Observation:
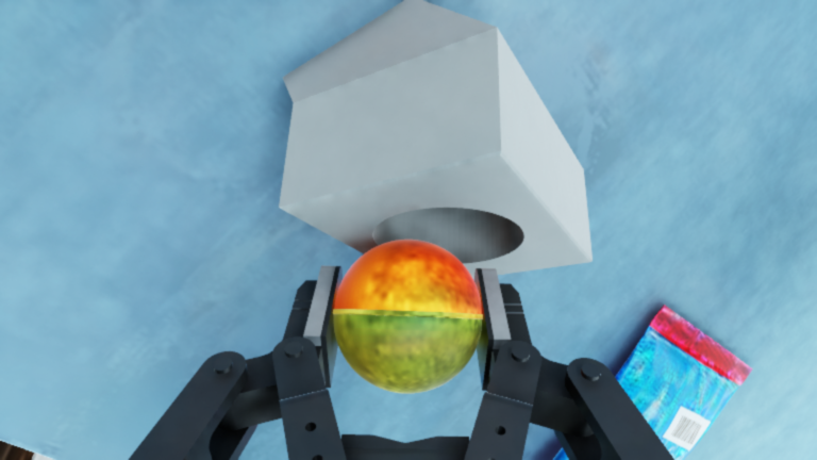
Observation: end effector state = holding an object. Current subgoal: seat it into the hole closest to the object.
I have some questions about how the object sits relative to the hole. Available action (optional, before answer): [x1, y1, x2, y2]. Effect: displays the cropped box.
[200, 50, 610, 460]
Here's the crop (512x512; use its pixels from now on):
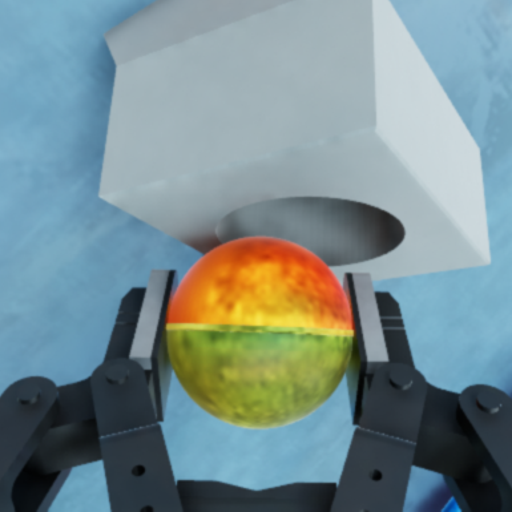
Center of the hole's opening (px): (309, 236)
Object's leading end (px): (263, 237)
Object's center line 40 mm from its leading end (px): (257, 390)
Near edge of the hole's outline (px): (313, 196)
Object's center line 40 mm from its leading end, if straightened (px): (257, 388)
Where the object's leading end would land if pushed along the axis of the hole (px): (263, 231)
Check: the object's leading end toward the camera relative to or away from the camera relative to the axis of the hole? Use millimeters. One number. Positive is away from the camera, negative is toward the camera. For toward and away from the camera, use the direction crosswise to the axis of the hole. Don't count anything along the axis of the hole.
-3
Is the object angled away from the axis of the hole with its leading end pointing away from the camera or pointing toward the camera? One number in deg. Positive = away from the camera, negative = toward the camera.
-13
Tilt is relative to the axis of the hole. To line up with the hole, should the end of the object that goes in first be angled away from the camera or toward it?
away
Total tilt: 13°
